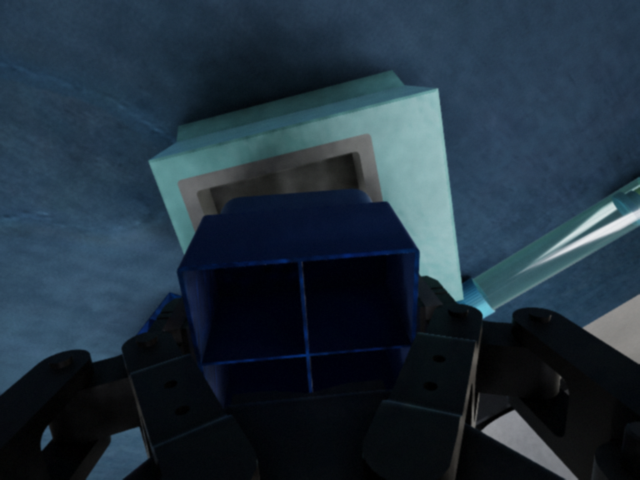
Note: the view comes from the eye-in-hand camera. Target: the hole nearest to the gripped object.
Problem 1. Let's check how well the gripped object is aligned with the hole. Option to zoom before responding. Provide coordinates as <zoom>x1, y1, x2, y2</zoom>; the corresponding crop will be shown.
<zoom>130, 80, 440, 390</zoom>
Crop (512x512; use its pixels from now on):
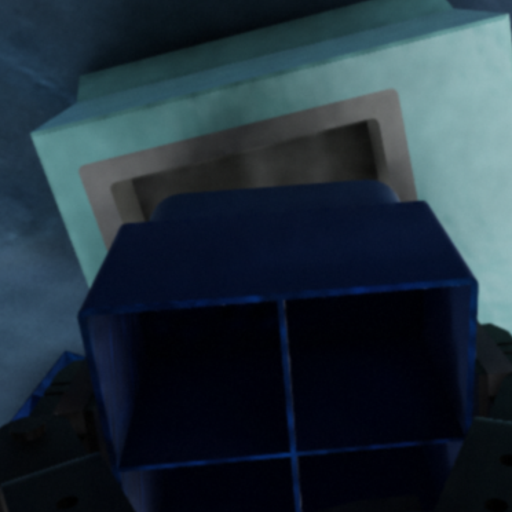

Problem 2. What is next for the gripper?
Tilt the gripped object's back end 3 degrees closer to the camera, pivoting on its leading end. Twist it 10 degrees counterclockwise, as seen from its back end. Shift the gripped object 0.9 mm left and 5.1 mm closer to the camera. Then slide it straight in.
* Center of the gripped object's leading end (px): (283, 299)
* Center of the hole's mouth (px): (276, 274)
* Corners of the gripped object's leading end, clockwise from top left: (144, 195), (400, 176), (401, 389), (179, 408)
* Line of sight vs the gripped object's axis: 27 degrees
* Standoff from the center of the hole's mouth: 4.3 mm
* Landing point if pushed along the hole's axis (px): (282, 292)
